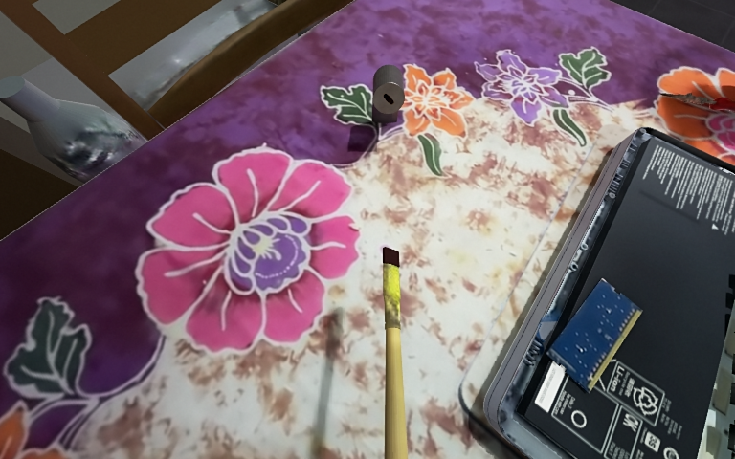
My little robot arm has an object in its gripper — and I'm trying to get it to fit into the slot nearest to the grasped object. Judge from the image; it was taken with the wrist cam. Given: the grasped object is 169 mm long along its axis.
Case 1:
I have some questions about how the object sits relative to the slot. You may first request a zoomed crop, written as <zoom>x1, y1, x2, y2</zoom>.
<zoom>200, 0, 570, 370</zoom>
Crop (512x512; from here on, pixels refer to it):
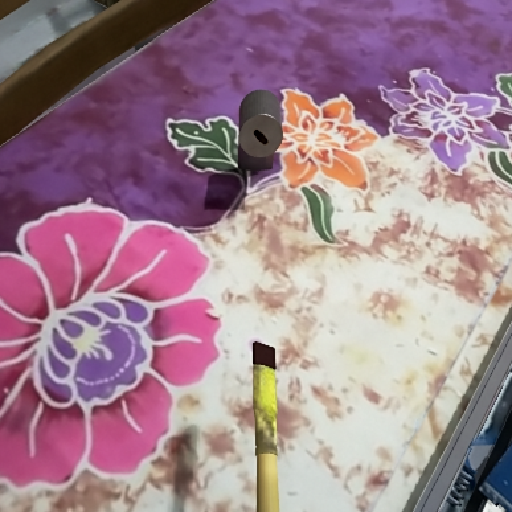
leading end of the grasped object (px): [263, 344]
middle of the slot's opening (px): [260, 137]
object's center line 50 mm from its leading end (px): [267, 486]
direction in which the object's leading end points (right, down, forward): [0.03, -0.83, 0.55]
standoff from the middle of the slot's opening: 13.89 cm
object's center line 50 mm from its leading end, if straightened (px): [267, 486]
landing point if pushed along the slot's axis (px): [257, 142]

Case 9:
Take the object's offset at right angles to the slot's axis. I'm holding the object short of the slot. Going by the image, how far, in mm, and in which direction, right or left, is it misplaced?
2.1 mm, left

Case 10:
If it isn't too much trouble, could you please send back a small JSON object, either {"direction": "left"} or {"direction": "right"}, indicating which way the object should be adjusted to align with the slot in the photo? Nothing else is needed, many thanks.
{"direction": "right"}

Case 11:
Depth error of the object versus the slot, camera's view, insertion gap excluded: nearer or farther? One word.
farther

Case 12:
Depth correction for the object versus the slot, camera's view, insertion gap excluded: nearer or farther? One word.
nearer

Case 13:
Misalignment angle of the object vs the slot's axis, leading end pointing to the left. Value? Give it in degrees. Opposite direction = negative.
0

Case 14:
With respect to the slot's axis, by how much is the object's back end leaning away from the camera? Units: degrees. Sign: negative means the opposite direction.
0
